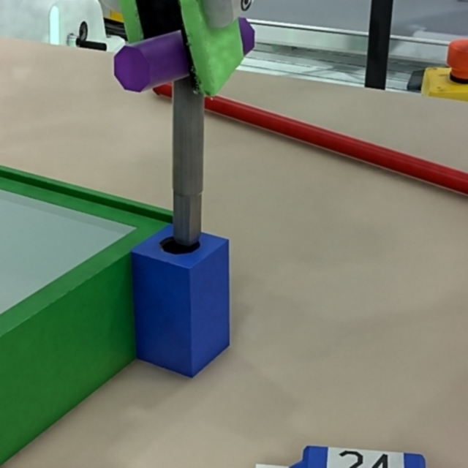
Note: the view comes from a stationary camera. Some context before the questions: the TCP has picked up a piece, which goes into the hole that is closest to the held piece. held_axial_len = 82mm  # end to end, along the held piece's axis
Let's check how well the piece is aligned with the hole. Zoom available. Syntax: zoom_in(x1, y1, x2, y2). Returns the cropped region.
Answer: zoom_in(120, 150, 250, 280)
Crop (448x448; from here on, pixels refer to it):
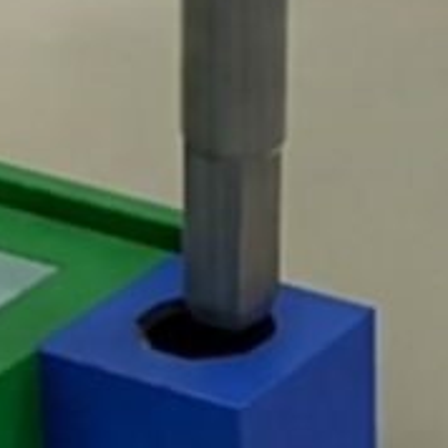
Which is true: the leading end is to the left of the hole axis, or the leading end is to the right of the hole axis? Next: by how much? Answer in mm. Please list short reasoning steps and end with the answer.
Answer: Leading end at [230, 319], hole at [205, 326]
Gap along the axis ≈ 1.5 mm
Pushed straight in, it lands at [231, 331]
Its miss has a component of 25.6 px to the right
Scale that way ≈ 8.94 px/mm
Offset = 25.6 / 8.94 = 2.9 mm
=> right, 2.9 mm
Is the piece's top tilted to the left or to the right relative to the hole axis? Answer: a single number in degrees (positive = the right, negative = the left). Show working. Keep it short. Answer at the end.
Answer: Leading end at [230, 319]
30 mm back along its center line: [233, 64]
If it were straight, that would be at [224, 71]
The difference has a component of 9.0 px to the right
At about 9.25 px/mm, that's 9.0 / 9.25 = 1.0 mm
Its top leans asin(1.0 / 30) = 2° that way, so its leading end points to the left
=> 2
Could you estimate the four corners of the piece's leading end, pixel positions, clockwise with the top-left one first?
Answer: [187, 322], [222, 302], [274, 316], [239, 336]
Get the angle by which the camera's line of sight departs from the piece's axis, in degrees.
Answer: 67 degrees
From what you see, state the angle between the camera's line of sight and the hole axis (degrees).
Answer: 63 degrees
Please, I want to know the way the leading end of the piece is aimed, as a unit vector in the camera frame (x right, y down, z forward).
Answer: [-0.03, 0.92, 0.38]
